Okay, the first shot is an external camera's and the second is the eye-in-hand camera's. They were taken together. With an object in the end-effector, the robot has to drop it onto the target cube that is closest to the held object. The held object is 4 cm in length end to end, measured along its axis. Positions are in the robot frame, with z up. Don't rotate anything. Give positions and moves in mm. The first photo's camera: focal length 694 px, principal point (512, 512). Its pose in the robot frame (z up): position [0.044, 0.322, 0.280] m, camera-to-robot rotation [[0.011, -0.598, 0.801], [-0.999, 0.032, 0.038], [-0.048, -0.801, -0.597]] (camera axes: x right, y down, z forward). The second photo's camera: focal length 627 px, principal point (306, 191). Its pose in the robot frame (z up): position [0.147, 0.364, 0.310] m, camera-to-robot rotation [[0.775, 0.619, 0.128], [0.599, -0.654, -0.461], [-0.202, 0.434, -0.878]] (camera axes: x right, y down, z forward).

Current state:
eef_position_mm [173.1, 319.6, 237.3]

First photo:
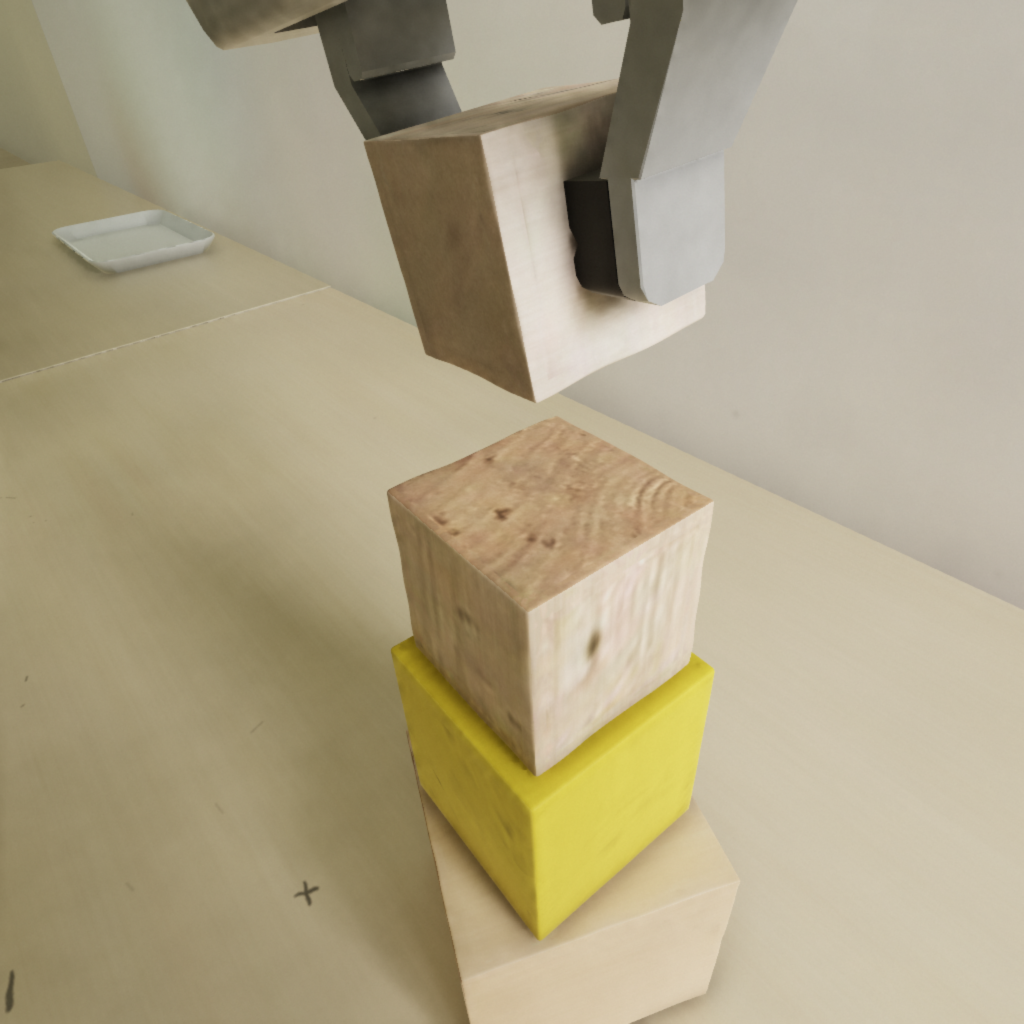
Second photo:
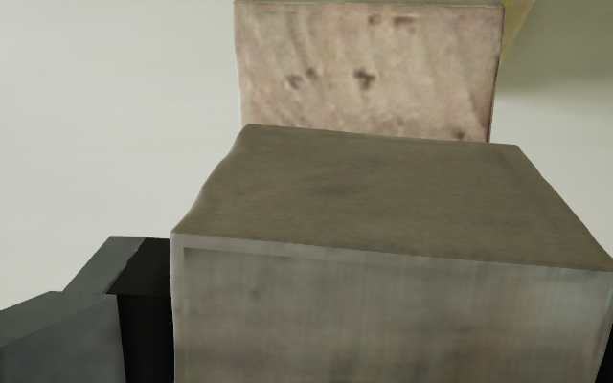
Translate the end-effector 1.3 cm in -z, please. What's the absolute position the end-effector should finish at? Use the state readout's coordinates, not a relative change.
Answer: [173.1, 319.6, 224.3]
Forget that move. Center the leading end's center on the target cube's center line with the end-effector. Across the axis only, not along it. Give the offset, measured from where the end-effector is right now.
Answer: [-9.4, 3.5, 0.0]
